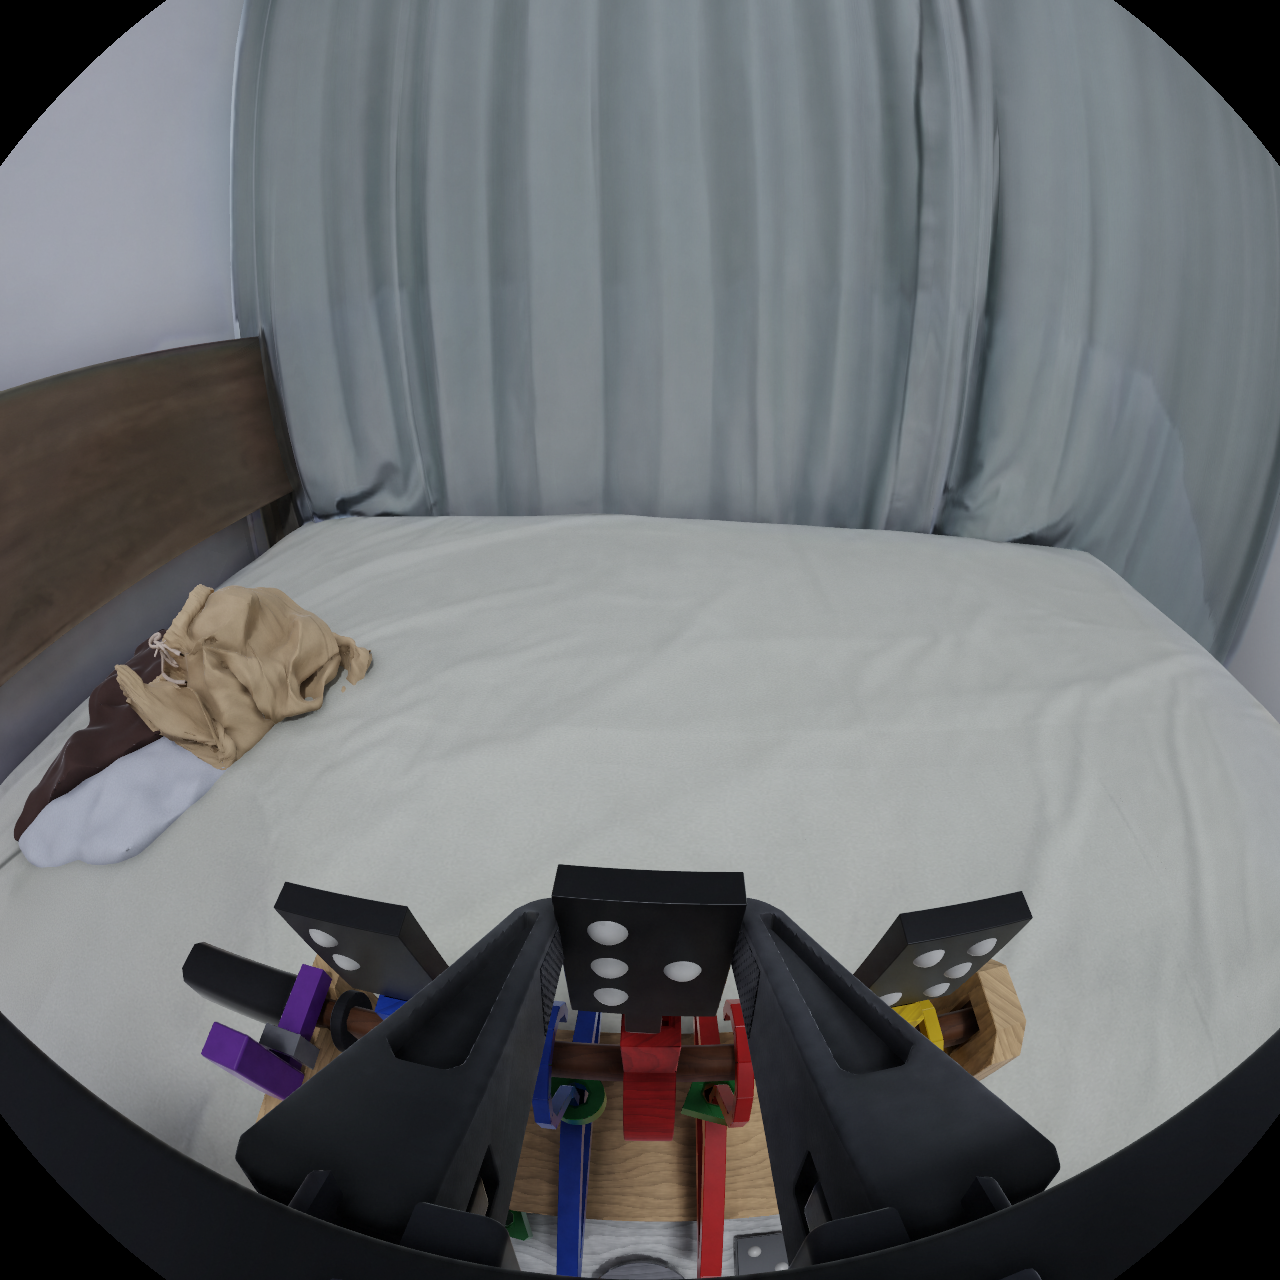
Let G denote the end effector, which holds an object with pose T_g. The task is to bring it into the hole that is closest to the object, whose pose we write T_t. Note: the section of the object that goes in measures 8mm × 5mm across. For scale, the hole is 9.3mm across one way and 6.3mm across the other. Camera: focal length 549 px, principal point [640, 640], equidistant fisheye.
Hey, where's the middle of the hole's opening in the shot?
[651, 1013]
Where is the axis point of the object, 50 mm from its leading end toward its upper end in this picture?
[648, 910]
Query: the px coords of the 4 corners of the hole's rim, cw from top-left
[630, 1000], [672, 1000], [672, 1026], [629, 1025]
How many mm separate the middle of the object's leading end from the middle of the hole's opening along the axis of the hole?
1.3 mm
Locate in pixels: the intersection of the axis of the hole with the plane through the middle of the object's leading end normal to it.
[651, 1011]
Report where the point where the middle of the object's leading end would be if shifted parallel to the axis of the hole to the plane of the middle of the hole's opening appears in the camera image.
[643, 1029]
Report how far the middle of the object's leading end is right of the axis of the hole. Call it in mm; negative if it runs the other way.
-1.9
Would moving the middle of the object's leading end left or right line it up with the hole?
right
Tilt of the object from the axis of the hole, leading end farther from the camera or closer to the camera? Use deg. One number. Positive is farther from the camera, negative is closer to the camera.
-4
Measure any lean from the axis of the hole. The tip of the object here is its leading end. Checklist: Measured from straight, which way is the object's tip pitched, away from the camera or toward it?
The tip is pitched 4° toward the camera.
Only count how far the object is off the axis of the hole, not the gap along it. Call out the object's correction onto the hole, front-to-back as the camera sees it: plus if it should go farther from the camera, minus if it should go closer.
+4.4 mm
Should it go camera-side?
No.
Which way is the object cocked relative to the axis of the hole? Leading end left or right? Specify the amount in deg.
left, 1 degree
